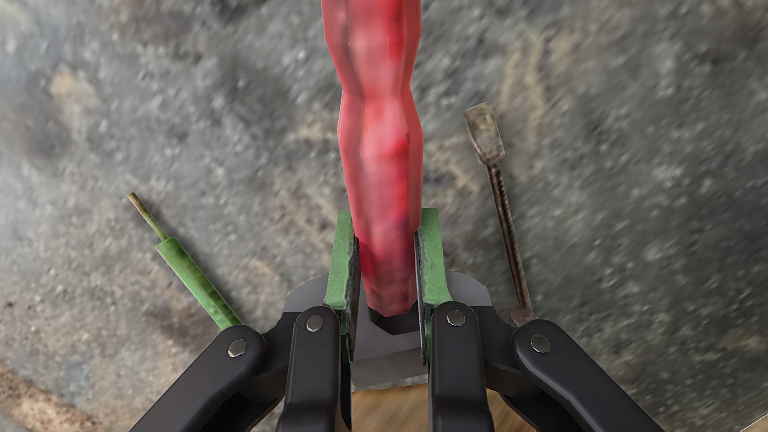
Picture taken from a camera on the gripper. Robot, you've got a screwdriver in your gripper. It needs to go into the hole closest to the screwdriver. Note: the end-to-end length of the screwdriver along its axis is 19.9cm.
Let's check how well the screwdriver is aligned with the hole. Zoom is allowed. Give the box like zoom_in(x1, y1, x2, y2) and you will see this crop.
zoom_in(250, 130, 500, 380)
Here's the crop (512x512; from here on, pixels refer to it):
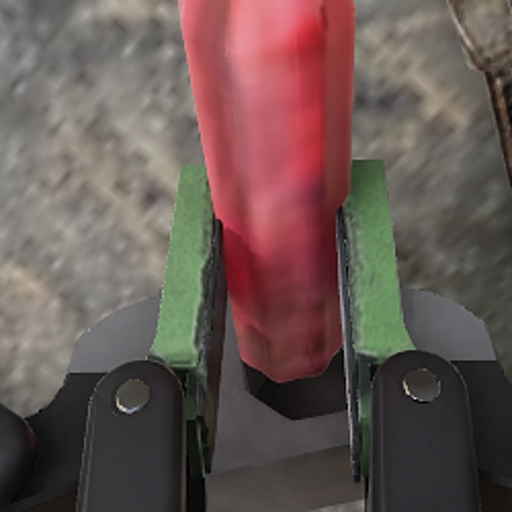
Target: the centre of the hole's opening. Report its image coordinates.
(306, 353)
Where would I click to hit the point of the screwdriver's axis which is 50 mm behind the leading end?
(275, 171)
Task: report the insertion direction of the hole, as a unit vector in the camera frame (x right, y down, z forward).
[0.08, 0.69, 0.72]
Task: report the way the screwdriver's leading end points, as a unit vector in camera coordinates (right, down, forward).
[0.07, 0.72, 0.69]
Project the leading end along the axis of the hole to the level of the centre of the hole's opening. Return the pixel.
(291, 342)
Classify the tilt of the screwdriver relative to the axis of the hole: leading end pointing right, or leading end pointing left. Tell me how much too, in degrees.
Left, 1°
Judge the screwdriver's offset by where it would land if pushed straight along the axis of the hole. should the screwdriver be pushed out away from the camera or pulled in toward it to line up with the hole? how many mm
pulled in toward the camera, 3.0 mm
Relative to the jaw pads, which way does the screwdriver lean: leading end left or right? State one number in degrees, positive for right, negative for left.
0
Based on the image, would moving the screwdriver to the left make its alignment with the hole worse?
Yes
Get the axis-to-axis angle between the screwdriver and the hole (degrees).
2°
